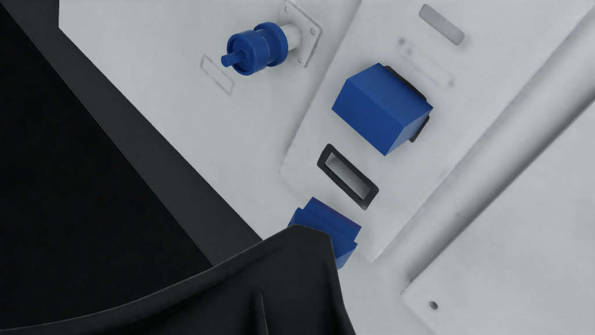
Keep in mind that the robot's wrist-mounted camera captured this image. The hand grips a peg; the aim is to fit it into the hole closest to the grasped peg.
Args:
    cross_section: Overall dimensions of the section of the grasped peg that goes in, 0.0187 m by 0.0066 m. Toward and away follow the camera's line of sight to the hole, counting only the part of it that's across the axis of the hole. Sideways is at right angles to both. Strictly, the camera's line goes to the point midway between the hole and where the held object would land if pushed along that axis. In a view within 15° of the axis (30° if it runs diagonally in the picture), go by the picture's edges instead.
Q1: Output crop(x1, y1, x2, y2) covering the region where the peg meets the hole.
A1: crop(230, 150, 400, 320)
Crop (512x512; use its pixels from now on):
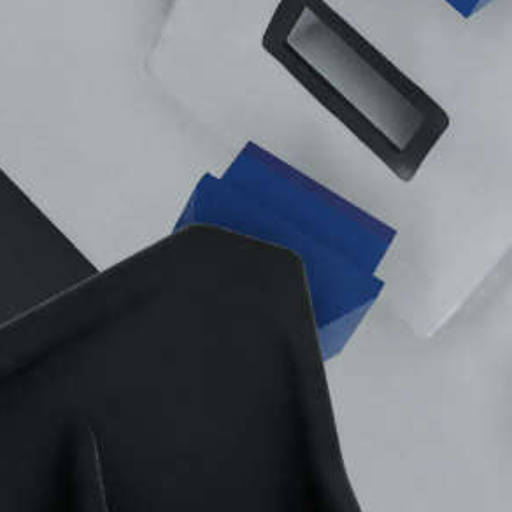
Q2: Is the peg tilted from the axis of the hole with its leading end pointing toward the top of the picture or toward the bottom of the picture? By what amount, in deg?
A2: 12° up
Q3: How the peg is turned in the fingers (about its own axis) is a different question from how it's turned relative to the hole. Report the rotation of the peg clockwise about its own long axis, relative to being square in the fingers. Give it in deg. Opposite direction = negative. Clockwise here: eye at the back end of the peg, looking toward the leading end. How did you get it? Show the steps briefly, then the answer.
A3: Across its leading end, its midline runs from [237, 160] to [385, 251]
Square in the fingers, that would run from [241, 154] to [381, 256]
So it's rolled about 6° anticlockwise
So: -6
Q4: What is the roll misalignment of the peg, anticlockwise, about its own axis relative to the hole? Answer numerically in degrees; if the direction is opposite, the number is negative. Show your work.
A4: Across its leading end, its midline runs from [237, 160] to [385, 251]
Matched to the hole, that would run from [240, 156] to [382, 255]
So it's rolled about 4° anticlockwise
So: 4
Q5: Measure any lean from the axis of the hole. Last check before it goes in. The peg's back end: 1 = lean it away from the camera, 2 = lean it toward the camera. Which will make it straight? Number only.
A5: 1
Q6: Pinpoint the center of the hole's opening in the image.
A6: [351, 79]
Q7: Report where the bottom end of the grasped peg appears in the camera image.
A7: [310, 205]
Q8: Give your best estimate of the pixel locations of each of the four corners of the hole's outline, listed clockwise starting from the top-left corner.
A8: [304, 2], [426, 117], [398, 156], [280, 43]
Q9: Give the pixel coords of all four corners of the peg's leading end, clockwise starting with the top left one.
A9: [248, 139], [397, 231], [372, 270], [227, 180]
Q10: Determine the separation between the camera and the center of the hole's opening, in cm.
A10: 19.0 cm
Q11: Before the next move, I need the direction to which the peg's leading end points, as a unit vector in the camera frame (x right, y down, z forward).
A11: [0.41, -0.46, 0.79]
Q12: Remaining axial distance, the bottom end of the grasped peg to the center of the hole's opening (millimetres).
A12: 16.6 mm
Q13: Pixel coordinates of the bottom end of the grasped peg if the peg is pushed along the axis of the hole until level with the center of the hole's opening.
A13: [397, 139]
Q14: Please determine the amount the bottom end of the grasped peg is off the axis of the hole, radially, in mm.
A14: 8.6
